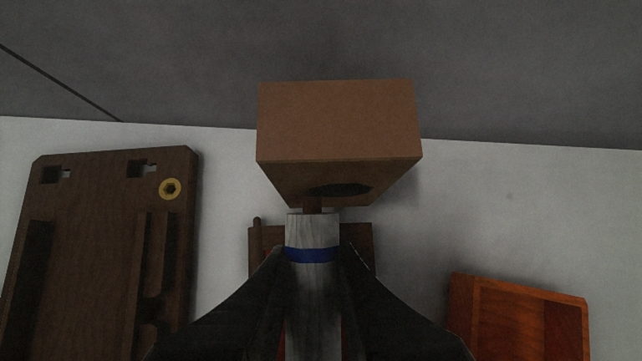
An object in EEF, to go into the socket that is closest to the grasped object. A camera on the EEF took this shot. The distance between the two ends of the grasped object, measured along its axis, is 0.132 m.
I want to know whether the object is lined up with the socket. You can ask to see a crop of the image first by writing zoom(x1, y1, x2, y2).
zoom(160, 51, 470, 361)
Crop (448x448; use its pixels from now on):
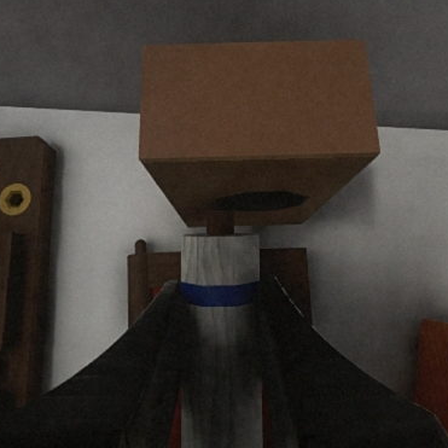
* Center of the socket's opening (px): [261, 202]
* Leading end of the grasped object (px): [220, 209]
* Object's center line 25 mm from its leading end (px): [220, 288]
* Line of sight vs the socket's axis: 78 degrees
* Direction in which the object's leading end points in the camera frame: [-0.01, -1.00, 0.08]
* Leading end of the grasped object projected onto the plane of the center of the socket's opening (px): [220, 204]
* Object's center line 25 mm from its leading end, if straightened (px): [221, 289]
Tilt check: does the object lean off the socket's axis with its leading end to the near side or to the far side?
Near side
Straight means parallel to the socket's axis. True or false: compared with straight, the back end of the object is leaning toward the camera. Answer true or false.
false
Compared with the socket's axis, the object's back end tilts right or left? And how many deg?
Left, 1 degree
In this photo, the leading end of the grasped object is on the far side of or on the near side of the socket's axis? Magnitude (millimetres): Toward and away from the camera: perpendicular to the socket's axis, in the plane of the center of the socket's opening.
Far side, 2 mm
